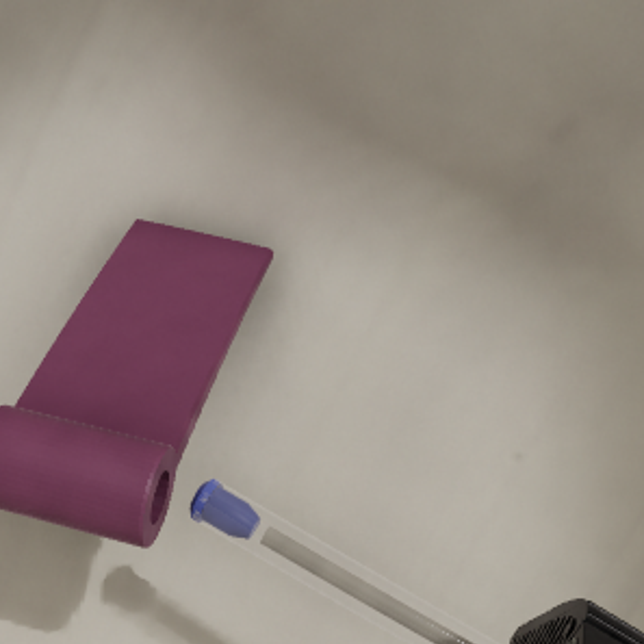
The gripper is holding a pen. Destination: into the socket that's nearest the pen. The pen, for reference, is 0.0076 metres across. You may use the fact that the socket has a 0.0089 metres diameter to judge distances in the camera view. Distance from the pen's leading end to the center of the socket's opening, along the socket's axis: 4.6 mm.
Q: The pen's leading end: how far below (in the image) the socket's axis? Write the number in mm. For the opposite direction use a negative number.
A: -1.8
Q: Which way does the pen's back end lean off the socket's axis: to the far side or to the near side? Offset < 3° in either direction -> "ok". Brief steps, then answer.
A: If it were straight, the pen would be seen about 79° from end-on
It's seen about 78° from end-on
Its back end leans 79 - 78 = 1° to the near side, so its leading end points to the far side
=> ok
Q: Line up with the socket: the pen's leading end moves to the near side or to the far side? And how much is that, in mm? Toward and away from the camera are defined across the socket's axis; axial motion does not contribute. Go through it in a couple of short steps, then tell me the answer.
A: Leading end at (198, 495), socket at (159, 497)
Gap along the axis ≈ 4.6 mm
Pushed straight in, it lands at (172, 489)
Its miss has a component of 9.6 px to the far side
Scale that way ≈ 1.34 px/mm
Offset = 9.6 / 1.34 = 7.2 mm
=> 7.2 mm to the near side
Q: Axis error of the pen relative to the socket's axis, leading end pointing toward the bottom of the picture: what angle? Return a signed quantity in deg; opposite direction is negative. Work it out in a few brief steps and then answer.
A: Leading end at (198, 495)
30 mm back along its center line: (354, 586)
If it were straight, that would be at (373, 541)
The difference has a component of 48.8 px toward the bottom of the picture
At about 6.16 px/mm, that's 48.8 / 6.16 = 7.9 mm
Its back end leans asin(7.9 / 30) = 15° that way, so its leading end points toward the top of the picture
=> -15
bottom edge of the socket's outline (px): (152, 525)
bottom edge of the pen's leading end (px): (186, 515)
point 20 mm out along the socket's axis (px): (280, 528)
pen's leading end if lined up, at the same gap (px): (186, 504)
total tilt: 15°
